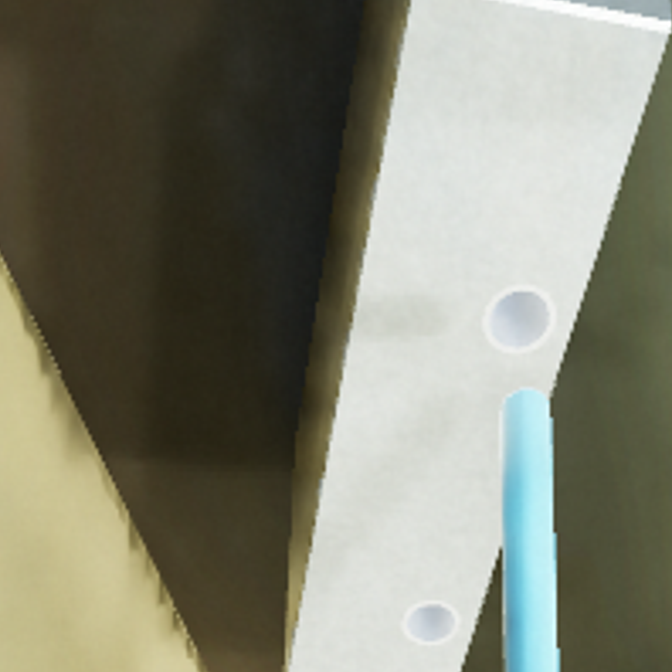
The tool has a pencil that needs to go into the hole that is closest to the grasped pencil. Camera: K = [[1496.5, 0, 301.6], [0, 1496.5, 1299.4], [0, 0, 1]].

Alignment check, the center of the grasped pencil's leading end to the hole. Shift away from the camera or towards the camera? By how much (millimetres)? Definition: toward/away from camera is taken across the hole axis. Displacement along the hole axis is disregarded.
0.3 mm towards
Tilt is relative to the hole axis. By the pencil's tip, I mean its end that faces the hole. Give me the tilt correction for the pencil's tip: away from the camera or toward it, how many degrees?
Away from the camera, 6°
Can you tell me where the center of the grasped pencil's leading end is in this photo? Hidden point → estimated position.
[524, 405]
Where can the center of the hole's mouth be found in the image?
[519, 319]
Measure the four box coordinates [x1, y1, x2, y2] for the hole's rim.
[489, 290, 549, 348]
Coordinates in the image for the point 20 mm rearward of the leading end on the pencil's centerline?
[527, 524]
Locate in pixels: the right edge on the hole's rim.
[549, 315]
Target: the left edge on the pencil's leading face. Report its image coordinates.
[499, 408]
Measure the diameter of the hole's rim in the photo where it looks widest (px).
62
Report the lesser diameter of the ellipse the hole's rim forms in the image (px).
55
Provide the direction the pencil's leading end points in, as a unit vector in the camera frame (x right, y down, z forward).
[0.02, -0.97, 0.25]
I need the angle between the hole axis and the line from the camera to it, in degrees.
37
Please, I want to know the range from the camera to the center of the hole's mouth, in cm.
25.9 cm
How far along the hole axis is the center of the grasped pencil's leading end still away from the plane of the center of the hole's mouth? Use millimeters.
16.6 mm
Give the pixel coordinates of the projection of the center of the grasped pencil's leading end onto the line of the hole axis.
[521, 403]
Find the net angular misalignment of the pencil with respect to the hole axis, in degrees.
6
